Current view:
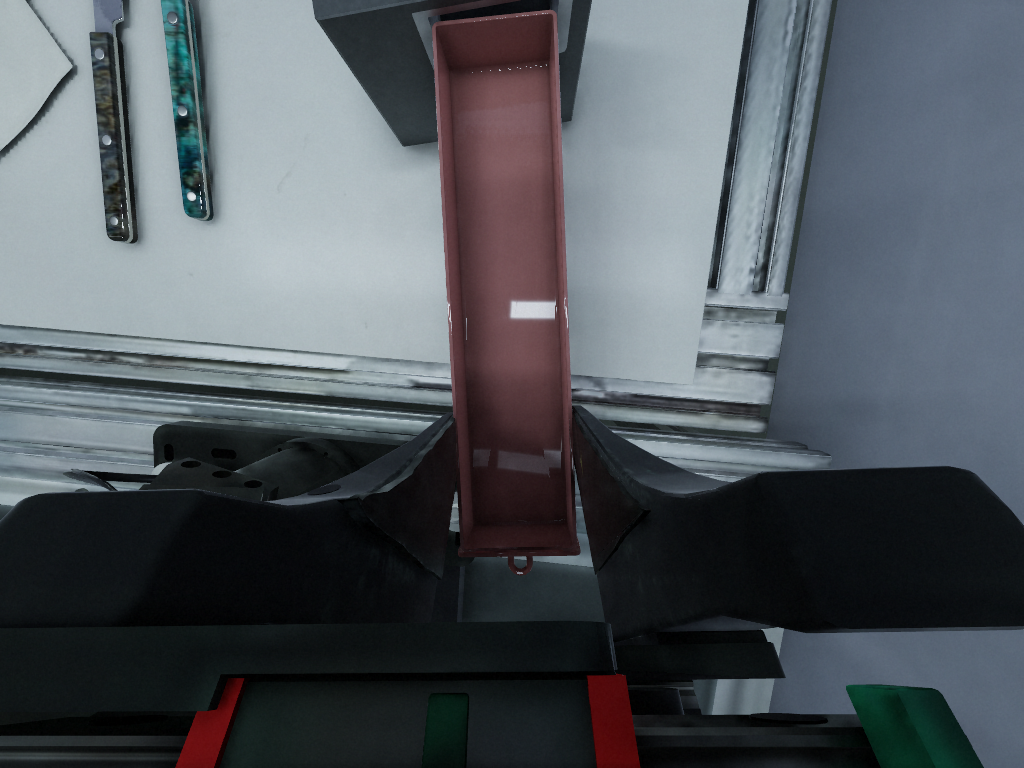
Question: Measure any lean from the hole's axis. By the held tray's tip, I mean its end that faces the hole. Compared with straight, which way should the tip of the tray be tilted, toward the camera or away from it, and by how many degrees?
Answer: Toward the camera, 4°
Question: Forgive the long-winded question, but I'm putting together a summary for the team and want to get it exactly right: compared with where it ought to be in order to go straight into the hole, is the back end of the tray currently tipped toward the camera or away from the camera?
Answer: Toward
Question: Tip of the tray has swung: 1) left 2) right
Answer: 2
